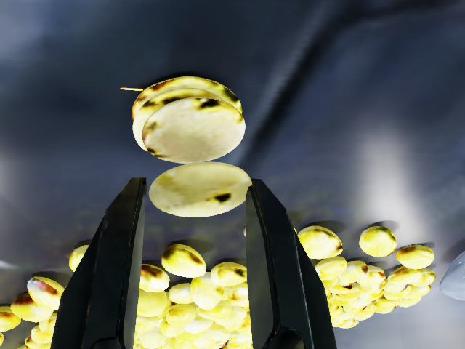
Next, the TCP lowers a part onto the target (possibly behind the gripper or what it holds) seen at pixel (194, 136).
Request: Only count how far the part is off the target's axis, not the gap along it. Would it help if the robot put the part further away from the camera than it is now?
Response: No
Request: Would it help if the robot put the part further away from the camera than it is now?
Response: No
